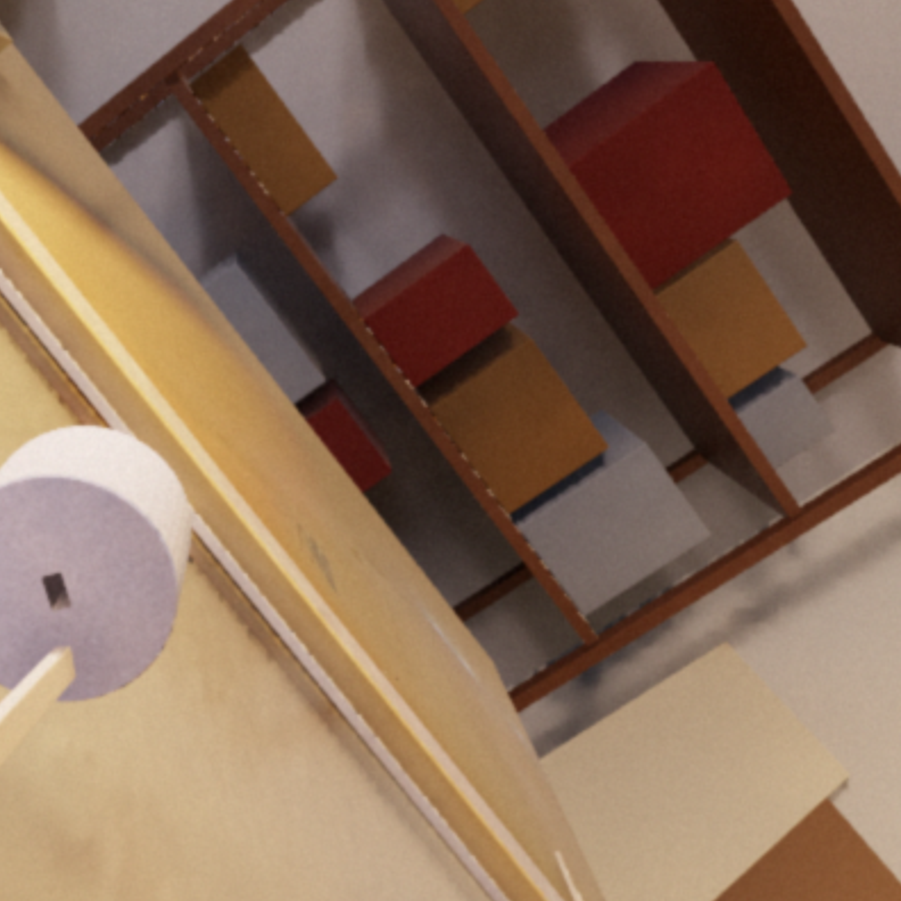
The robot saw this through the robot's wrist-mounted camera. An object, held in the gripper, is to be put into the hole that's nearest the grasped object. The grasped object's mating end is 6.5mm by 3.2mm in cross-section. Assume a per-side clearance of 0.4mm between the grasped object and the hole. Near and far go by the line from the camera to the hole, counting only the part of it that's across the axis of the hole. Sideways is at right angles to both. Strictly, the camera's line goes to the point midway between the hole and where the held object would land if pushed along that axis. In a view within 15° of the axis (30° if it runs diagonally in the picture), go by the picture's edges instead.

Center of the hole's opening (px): (56, 591)
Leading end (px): (64, 662)
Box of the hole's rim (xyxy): [41, 572, 72, 611]
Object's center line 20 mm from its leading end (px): (32, 701)
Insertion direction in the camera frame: [0.06, -0.21, 0.98]
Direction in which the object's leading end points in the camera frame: [0.14, -0.05, 0.99]
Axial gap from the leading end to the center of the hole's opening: 14.8 mm
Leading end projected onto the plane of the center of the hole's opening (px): (79, 627)
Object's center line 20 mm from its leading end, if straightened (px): (41, 720)
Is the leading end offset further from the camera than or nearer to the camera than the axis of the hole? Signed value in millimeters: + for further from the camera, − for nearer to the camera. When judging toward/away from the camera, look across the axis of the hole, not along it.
4.9
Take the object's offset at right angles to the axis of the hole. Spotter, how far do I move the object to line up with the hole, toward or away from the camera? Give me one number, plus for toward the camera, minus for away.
+4.9 mm
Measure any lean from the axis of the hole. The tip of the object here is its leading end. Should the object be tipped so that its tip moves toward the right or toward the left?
Its tip should move toward the left.
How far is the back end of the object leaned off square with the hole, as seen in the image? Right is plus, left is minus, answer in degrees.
-8°
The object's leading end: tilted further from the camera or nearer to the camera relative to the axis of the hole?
Further
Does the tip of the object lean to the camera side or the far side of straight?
It leans to the far side, by 7°.
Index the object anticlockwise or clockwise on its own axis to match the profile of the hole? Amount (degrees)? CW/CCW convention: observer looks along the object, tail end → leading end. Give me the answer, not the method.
3° anticlockwise
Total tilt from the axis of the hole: 10°
